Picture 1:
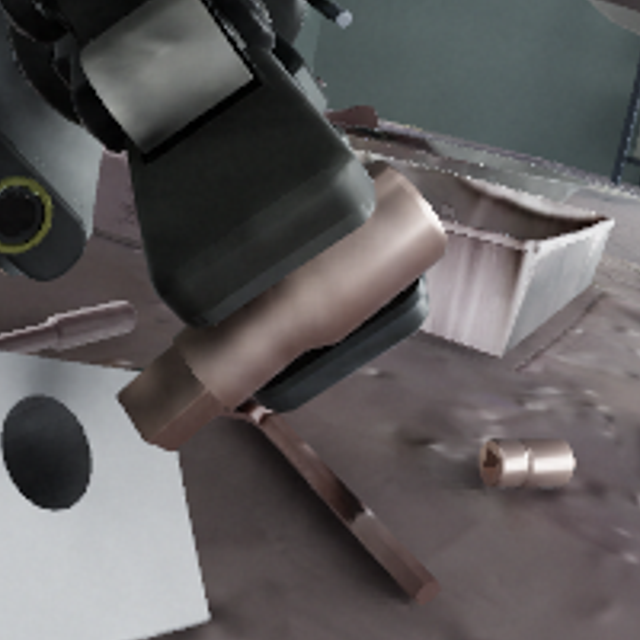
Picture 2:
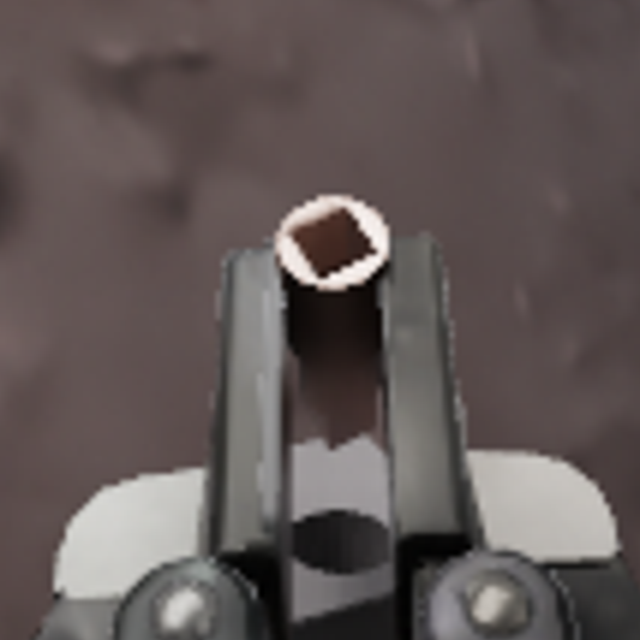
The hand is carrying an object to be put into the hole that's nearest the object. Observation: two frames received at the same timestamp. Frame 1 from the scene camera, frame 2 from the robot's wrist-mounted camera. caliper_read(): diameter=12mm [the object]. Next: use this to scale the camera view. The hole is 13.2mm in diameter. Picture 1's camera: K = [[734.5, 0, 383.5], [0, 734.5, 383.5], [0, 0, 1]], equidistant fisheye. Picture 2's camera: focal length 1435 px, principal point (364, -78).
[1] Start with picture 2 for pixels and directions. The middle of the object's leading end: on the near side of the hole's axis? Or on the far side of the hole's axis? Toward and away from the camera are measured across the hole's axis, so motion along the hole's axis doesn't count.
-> Far side

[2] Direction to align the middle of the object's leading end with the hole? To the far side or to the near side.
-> Near side

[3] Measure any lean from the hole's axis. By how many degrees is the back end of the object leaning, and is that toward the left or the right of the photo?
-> 3°, toward the left.

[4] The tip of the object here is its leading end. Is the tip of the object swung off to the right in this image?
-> Yes.

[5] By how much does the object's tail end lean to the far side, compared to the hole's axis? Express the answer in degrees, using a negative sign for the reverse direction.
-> -32

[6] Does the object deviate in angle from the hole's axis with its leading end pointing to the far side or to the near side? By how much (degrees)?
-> 32° to the far side

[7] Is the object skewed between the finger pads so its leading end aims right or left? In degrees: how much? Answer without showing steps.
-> 0°

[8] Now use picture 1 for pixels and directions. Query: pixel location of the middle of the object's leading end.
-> (142, 425)

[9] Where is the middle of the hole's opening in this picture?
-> (48, 452)

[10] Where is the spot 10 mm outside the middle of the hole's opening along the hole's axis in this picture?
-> (107, 430)

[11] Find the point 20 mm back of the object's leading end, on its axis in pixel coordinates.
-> (299, 294)

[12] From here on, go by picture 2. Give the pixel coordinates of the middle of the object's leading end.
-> (341, 419)

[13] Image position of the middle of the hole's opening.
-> (340, 540)

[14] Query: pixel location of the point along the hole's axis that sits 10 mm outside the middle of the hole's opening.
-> (343, 461)

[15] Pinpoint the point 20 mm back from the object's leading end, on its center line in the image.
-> (336, 321)

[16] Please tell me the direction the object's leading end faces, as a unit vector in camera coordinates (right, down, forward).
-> [0.01, 0.76, 0.65]

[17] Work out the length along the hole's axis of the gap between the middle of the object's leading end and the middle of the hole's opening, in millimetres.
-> 15

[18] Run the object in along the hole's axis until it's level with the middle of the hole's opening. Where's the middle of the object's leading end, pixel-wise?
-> (336, 537)

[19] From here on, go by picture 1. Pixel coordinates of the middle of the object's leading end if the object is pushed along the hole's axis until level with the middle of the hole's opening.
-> (50, 459)
